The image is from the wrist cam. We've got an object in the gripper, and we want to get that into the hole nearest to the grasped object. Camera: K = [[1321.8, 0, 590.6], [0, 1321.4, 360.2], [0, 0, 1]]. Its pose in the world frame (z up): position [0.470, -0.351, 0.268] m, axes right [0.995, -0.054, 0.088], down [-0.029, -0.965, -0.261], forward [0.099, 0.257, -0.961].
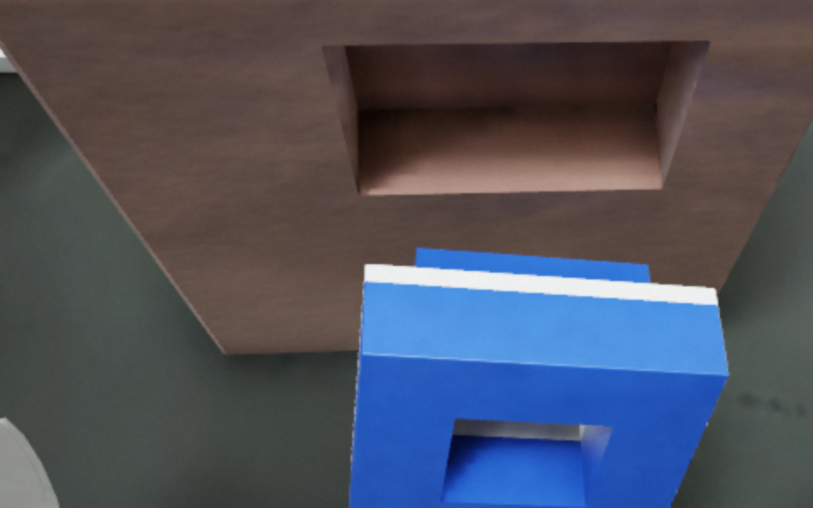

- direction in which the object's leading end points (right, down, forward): [-0.06, -0.80, 0.60]
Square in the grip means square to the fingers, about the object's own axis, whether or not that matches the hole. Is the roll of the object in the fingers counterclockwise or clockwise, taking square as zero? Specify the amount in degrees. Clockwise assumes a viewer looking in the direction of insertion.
clockwise, 9°
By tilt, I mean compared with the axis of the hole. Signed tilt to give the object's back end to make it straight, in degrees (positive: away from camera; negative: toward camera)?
+22°
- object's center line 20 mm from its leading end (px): (523, 446)
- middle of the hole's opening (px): (514, 126)
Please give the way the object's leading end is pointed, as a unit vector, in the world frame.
[0.02, 0.93, -0.37]
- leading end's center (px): (518, 327)
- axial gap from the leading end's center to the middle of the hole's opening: 22.0 mm
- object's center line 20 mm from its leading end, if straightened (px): (524, 467)
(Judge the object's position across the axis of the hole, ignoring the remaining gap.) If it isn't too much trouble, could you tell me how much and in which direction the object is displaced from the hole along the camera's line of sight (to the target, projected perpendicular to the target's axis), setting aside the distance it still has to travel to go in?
18.6 mm away from the camera
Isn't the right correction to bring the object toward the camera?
Yes
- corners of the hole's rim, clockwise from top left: (321, 45), (710, 40), (662, 188), (358, 195)
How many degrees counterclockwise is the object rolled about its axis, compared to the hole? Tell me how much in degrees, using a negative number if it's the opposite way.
-7
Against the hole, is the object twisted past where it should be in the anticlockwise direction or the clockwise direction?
clockwise
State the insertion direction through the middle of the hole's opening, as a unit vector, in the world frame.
[0.00, 1.00, 0.00]
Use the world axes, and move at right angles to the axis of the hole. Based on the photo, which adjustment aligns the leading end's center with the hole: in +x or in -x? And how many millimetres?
-x, 0.2 mm
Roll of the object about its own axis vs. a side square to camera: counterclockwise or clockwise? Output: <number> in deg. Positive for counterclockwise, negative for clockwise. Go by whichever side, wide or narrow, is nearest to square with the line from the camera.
-9
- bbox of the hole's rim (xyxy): [321, 40, 710, 195]
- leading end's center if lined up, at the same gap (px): (521, 285)
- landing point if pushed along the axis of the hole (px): (512, 182)
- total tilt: 22°
